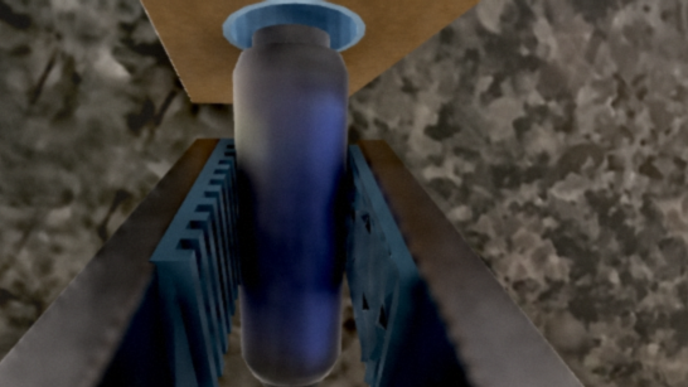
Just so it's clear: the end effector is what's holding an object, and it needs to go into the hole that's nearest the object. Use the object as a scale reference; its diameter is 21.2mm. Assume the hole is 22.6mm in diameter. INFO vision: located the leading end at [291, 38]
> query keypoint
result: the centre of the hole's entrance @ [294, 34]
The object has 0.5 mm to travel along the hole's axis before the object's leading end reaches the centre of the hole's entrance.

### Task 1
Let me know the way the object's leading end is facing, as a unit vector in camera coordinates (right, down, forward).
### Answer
[0.01, -0.98, -0.20]
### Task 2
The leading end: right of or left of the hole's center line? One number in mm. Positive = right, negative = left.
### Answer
-1
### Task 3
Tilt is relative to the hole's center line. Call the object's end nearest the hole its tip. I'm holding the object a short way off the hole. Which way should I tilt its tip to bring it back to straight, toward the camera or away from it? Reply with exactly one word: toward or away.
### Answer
away
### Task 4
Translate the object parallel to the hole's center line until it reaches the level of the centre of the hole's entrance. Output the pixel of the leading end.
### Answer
[291, 34]
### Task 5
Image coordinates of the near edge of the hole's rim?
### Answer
[294, 2]
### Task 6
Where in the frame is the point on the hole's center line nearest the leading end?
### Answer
[294, 38]
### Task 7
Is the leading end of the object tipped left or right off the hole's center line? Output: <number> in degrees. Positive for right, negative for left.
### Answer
1
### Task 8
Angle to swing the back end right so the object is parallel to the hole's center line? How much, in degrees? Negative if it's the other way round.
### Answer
1
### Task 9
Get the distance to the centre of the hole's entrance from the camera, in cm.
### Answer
7.2 cm
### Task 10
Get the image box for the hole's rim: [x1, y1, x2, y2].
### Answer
[230, 3, 357, 56]
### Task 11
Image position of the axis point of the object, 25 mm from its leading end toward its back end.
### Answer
[291, 177]
